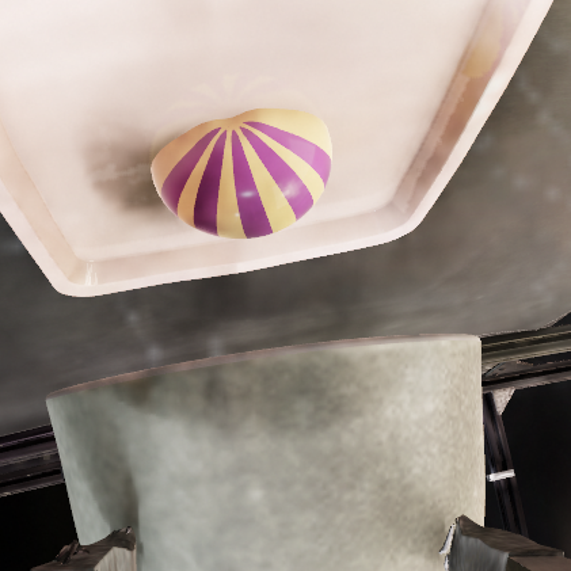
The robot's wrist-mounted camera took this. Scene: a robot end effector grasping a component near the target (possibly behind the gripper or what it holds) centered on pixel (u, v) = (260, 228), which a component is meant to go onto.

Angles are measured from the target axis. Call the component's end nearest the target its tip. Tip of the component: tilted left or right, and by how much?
Right by 6°
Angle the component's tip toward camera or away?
away
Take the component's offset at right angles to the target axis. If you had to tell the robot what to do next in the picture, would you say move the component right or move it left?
I'd say move it right.
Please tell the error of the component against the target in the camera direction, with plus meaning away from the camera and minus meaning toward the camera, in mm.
+2.4 mm
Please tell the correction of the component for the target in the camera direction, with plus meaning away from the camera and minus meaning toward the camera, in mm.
-2.4 mm
